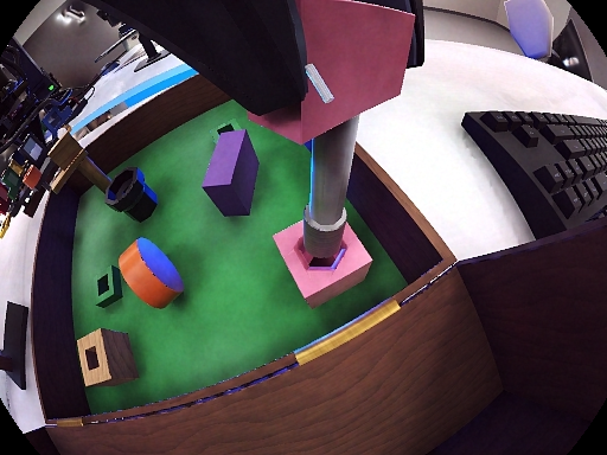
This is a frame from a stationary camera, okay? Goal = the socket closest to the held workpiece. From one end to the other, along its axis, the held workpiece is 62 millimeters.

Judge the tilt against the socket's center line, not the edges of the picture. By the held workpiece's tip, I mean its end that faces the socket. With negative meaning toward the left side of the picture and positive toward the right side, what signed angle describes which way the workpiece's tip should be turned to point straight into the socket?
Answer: +8°
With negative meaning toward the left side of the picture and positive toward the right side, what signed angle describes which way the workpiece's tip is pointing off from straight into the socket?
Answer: -8°
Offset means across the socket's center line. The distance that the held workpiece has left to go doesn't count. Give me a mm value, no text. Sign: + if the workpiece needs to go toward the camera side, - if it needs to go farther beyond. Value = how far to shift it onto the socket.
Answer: -2
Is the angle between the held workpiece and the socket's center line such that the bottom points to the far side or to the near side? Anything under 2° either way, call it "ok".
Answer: Near side
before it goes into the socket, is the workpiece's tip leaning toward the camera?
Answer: yes
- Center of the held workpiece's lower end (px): [322, 242]
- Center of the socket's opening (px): [320, 247]
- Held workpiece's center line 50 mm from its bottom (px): [339, 70]
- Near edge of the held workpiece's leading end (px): [324, 258]
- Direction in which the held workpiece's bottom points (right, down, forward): [0.00, 0.60, 0.80]
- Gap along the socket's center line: 9 mm
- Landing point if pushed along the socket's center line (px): [323, 253]
